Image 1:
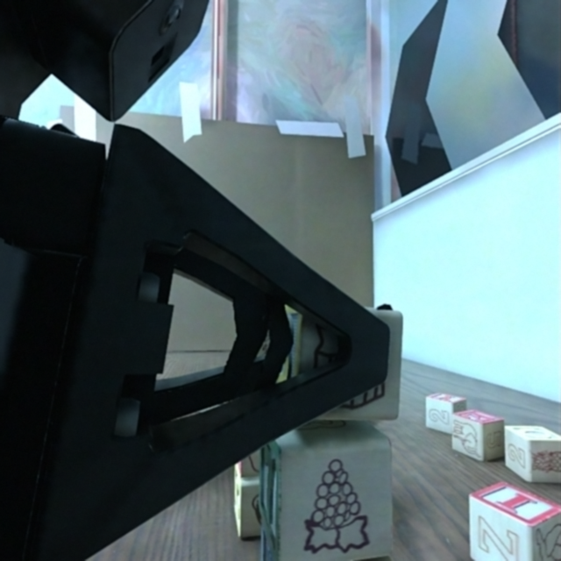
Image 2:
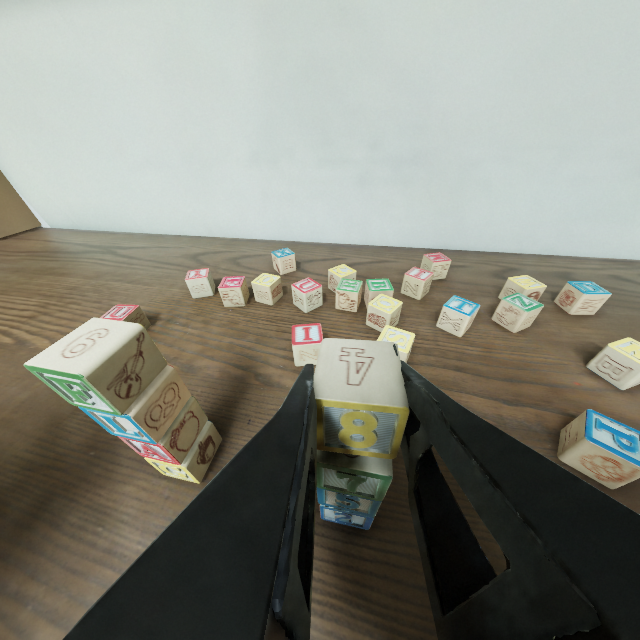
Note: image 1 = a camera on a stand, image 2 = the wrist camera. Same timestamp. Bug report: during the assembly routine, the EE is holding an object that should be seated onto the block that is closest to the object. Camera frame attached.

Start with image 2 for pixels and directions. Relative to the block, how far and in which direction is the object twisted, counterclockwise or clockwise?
It's twisted 2.9° counterclockwise.
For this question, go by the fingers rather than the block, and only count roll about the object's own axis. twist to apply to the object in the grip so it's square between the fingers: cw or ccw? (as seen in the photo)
ccw
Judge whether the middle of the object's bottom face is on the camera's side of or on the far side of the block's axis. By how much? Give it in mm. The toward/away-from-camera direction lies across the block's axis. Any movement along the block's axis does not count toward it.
far side, 2.3 mm
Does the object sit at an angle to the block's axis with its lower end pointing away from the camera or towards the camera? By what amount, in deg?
towards, 4.7 degrees
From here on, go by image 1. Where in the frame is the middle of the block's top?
[319, 423]
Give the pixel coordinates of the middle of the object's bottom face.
[326, 407]
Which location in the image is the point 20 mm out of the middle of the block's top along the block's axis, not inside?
[319, 354]
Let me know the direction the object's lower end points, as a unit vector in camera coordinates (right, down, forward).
[-0.08, 0.99, -0.10]
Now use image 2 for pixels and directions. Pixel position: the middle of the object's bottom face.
[354, 418]
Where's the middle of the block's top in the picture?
[355, 429]
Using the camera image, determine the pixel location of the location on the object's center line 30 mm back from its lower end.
[358, 366]
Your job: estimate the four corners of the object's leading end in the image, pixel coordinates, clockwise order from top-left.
[324, 386], [388, 392], [395, 460], [313, 450]
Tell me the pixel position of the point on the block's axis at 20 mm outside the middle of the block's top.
[358, 402]
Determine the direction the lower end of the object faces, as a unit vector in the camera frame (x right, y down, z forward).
[0.04, 0.83, 0.56]
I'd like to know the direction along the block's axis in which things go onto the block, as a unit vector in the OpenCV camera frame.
[0.03, 0.77, 0.63]
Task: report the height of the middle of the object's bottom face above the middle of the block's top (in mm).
4.3 mm
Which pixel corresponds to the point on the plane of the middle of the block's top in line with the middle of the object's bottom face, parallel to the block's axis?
[354, 423]
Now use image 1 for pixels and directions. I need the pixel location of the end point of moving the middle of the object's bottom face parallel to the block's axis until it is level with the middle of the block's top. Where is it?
[326, 422]
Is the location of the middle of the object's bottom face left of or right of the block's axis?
right
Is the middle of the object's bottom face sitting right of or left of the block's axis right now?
right
